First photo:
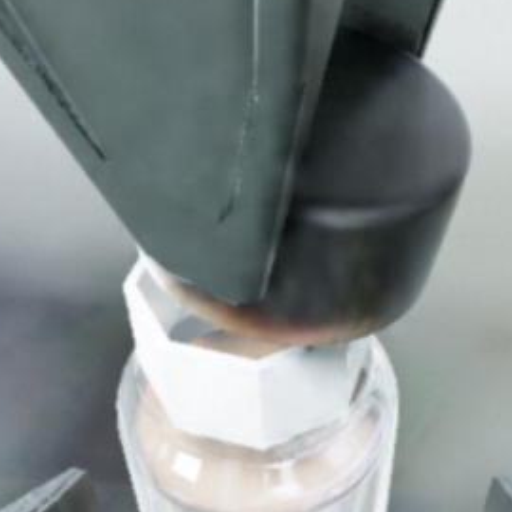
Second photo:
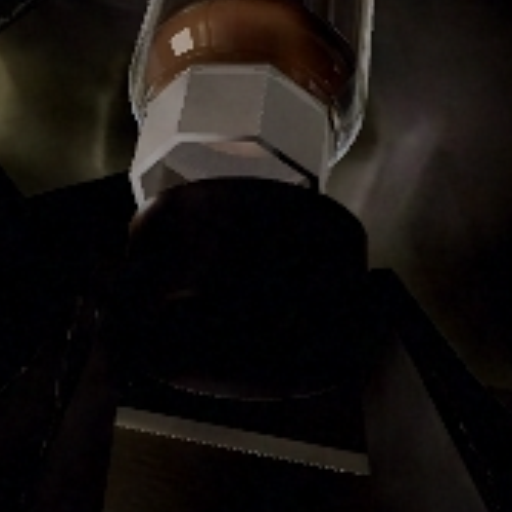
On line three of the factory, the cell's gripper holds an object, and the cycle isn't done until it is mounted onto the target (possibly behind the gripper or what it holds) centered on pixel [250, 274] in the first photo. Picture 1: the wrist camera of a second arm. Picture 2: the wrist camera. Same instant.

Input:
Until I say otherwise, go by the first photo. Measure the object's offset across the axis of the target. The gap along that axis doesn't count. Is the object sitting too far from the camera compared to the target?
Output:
Yes
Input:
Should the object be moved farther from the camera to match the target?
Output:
No
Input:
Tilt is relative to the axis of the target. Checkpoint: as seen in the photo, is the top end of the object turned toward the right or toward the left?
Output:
right
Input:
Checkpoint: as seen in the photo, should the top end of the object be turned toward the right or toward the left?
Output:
left
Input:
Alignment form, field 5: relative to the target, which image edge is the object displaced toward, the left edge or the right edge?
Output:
Right edge
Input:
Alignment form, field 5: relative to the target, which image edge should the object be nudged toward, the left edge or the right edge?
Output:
Left edge
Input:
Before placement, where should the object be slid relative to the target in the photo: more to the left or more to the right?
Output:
It should be slid more to the left.
